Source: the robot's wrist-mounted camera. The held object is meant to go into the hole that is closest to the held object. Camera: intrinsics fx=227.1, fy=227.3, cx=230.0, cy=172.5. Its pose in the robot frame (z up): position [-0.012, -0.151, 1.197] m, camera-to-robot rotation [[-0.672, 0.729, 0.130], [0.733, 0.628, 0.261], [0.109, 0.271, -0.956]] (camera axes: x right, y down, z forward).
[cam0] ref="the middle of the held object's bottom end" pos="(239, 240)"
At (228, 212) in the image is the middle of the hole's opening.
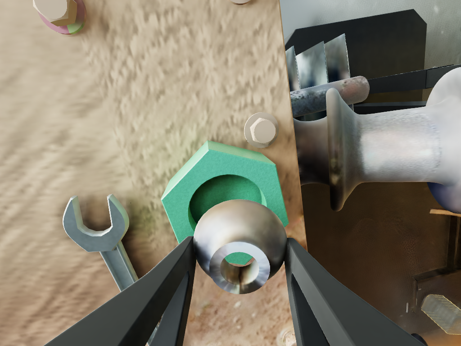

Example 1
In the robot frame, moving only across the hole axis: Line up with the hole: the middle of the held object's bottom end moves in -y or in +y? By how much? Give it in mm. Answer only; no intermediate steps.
4.4 mm -y

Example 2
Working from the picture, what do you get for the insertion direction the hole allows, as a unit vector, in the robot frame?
[0.00, 0.00, -1.00]

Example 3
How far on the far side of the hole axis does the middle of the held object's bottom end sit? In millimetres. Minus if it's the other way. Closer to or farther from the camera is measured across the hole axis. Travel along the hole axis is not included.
+3.6

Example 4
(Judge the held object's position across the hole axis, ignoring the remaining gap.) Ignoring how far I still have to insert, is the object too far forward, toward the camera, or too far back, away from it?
It's too far back.

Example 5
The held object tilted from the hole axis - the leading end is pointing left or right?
right

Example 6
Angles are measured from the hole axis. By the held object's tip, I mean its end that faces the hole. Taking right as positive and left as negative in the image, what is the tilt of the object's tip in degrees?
9°

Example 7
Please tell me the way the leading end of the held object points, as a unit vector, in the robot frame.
[-0.10, 0.12, -0.99]

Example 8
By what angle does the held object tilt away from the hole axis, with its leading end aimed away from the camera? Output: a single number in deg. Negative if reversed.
+3
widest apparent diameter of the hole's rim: 79 px
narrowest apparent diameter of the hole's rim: 72 px
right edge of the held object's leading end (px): (284, 232)
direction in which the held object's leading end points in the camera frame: [0.05, -0.26, 0.96]
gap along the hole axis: 23.7 mm
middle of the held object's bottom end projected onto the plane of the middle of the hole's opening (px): (233, 216)
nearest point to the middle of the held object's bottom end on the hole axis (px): (233, 234)
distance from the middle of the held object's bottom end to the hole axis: 4.4 mm
